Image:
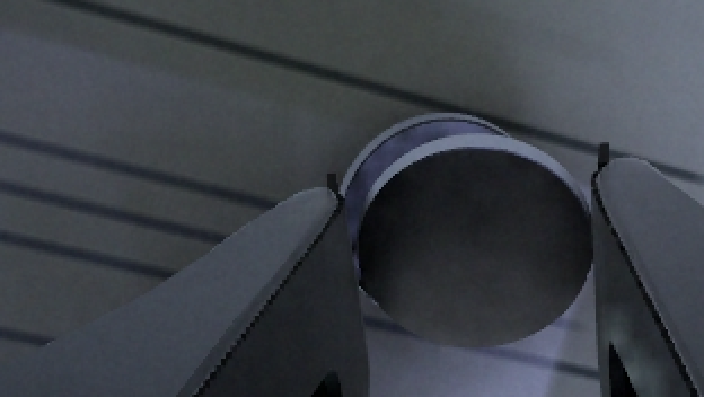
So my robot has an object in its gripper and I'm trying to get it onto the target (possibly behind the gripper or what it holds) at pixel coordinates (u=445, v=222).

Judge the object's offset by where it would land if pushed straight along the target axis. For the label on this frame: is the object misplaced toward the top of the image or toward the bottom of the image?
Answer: Top

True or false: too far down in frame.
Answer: False

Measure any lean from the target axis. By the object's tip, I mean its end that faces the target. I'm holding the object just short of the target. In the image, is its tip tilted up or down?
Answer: Up

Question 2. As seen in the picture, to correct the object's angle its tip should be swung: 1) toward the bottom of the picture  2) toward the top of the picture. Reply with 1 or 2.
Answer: 1

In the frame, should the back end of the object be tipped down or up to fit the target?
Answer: up

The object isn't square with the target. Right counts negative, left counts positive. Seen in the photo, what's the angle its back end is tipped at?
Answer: 12°
